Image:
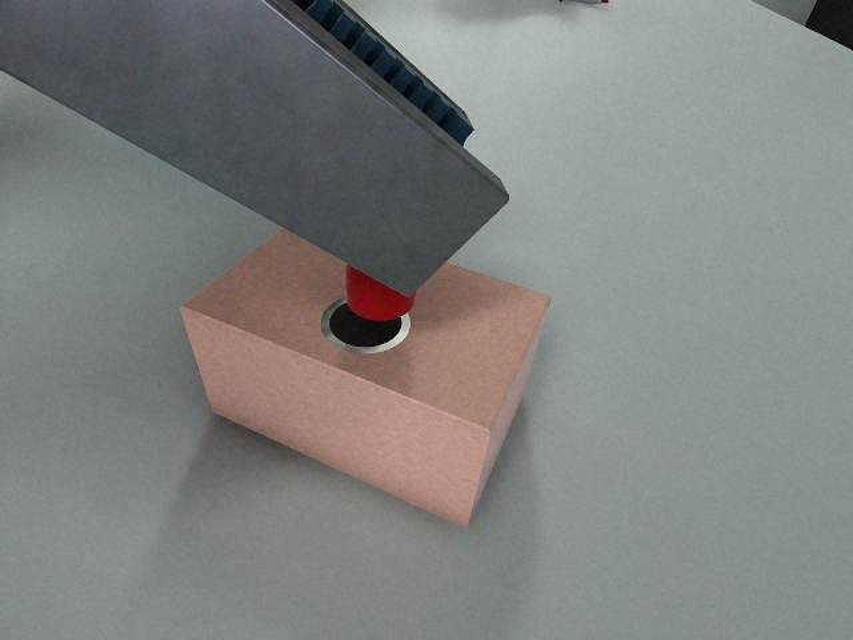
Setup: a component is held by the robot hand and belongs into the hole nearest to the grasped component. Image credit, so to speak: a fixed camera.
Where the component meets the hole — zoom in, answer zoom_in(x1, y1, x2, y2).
zoom_in(300, 230, 460, 390)
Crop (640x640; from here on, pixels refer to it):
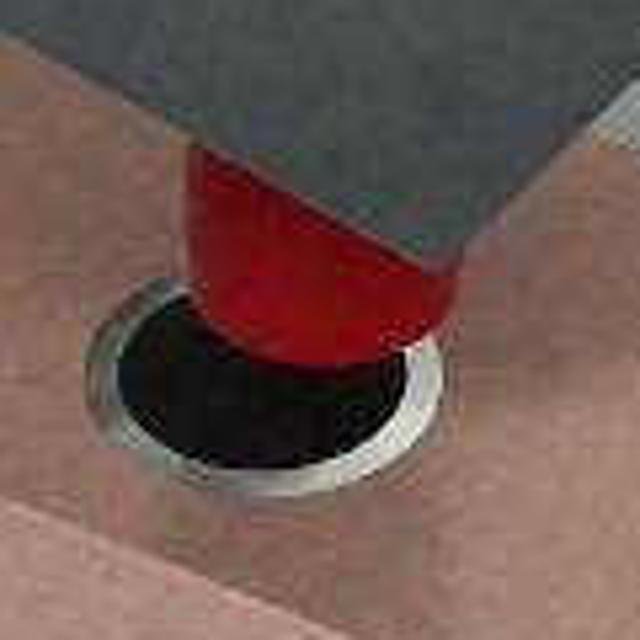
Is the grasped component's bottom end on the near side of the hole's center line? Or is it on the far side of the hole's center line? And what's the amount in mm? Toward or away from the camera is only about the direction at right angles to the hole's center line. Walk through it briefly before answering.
Bottom at (325, 273), hole at (264, 369)
Gap along the axis ≈ 8.0 mm
Pushed straight in, it lands at (324, 389)
Its miss has a component of 19.6 px to the near side
Scale that way ≈ 12.54 px/mm
Offset = 19.6 / 12.54 = 1.6 mm
Answer: 1.6 mm to the near side
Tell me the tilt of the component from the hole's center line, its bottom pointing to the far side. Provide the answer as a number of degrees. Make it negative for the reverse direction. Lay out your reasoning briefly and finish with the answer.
If it were straight, the component would be seen about 51° from end-on
It's seen about 49° from end-on
Its upper end leans 51 - 49 = 2° to the near side, so its bottom points to the far side
Answer: 2
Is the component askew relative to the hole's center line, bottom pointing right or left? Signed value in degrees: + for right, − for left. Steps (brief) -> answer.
Bottom at (325, 273)
10 mm back along its center line: (324, 114)
If it were straight, that would be at (328, 112)
The difference has a component of 3.7 px left
At about 20.99 px/mm, that's 3.7 / 20.99 = 0.2 mm
Its upper end leans asin(0.2 / 10) = 1° that way, so its bottom points right
Answer: 1
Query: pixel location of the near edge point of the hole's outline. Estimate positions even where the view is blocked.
(262, 471)
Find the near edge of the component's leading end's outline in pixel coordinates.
(327, 369)
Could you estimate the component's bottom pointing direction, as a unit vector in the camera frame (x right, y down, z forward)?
[-0.05, 0.73, 0.68]
